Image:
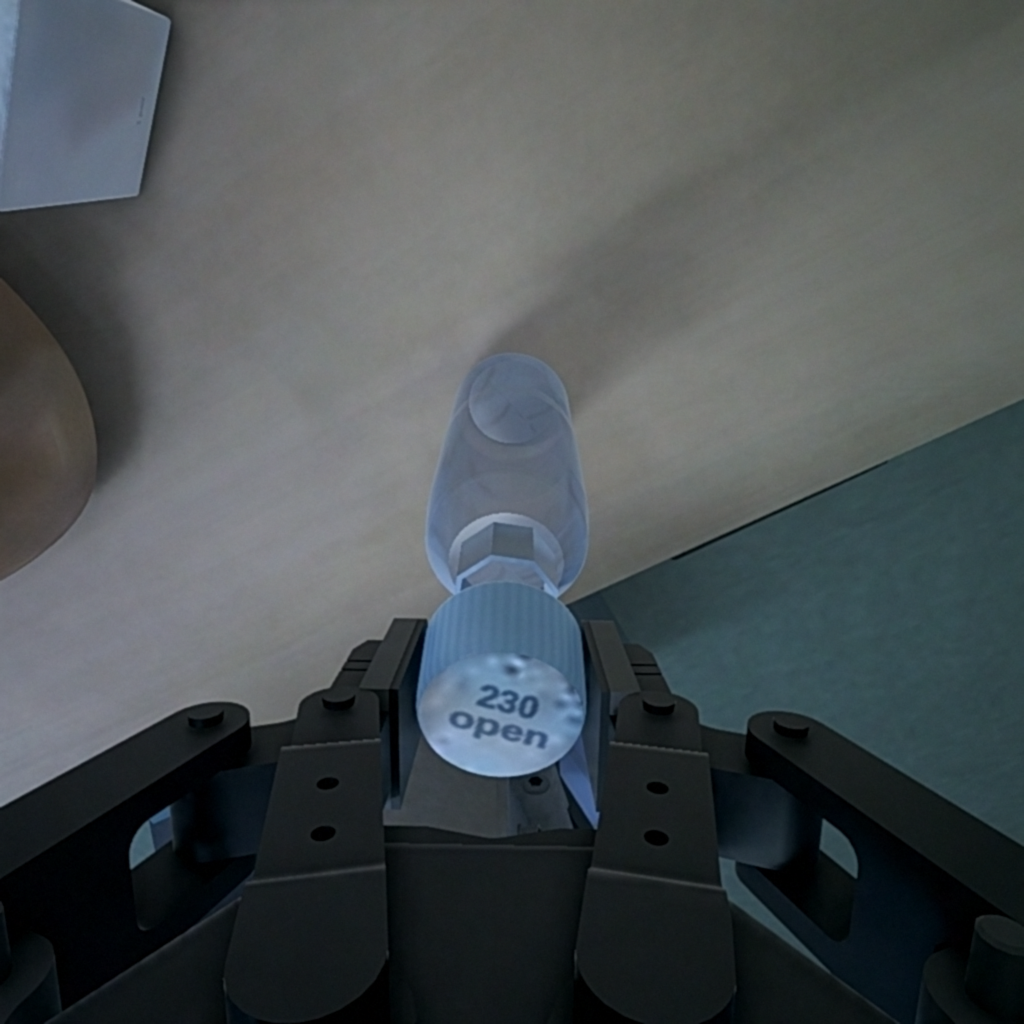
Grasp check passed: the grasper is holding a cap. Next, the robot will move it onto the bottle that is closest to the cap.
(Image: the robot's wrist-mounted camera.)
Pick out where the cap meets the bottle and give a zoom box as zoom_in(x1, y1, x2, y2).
zoom_in(270, 360, 670, 760)
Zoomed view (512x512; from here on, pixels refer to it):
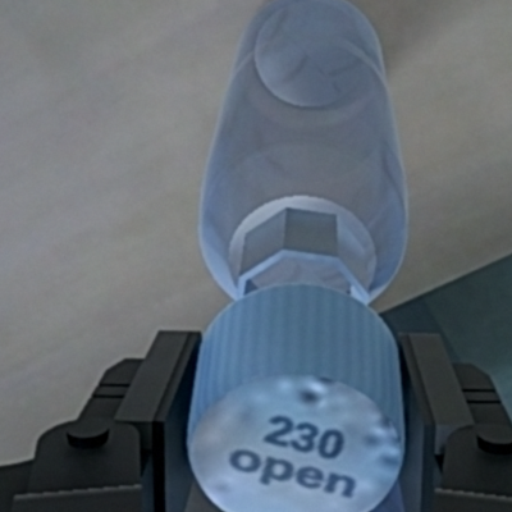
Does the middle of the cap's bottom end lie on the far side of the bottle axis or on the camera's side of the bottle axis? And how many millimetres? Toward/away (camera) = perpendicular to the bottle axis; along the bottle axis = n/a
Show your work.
Leading end at (299,364), bottle at (300,309)
Gap along the axis ≈ 31.3 mm
Pushed straight on, it lands at (302,269)
Its miss has a component of 40.5 px towards the camera
Scale that way ≈ 4.23 px/mm
Offset = 40.5 / 4.23 = 9.6 mm
So: Camera's side, 9.6 mm
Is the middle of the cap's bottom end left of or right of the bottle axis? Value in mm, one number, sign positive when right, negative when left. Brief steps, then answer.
Leading end at (299,364), bottle at (300,309)
Gap along the axis ≈ 31.3 mm
Pushed straight on, it lands at (302,269)
Its miss has a component of 0.6 px right
Scale that way ≈ 4.96 px/mm
Offset = 0.6 / 4.96 = 0.1 mm
So: 0.1
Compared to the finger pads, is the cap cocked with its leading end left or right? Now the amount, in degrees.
0 deg
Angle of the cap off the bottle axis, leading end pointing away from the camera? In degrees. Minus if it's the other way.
-1
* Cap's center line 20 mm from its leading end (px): (295,447)
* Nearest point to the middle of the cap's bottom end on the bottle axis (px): (296,409)
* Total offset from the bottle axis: 9.6 mm
